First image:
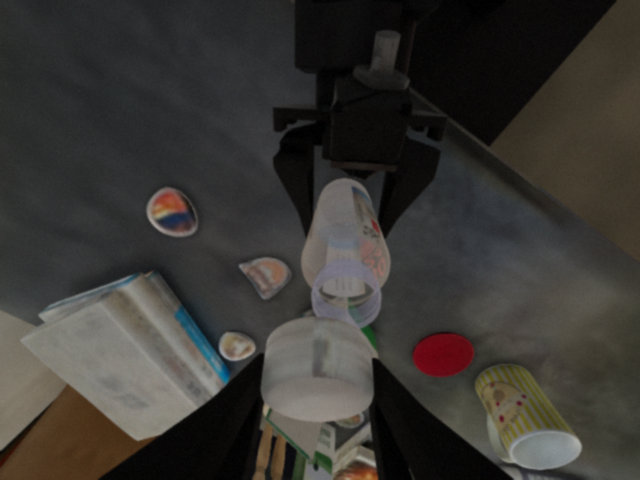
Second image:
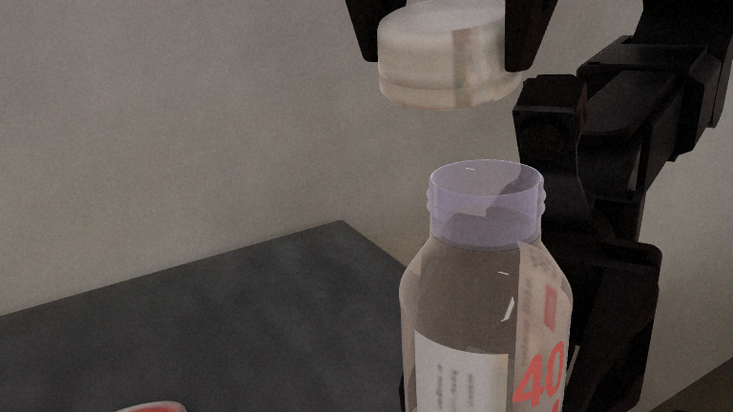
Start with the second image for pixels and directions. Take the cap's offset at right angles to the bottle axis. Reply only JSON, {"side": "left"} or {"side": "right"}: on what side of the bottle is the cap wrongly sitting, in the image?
{"side": "left"}

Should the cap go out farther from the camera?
No

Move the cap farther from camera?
No

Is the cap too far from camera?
Yes

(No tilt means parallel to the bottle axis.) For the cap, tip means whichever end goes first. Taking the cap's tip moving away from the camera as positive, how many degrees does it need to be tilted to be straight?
-13°

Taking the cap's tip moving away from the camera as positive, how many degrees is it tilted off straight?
13°
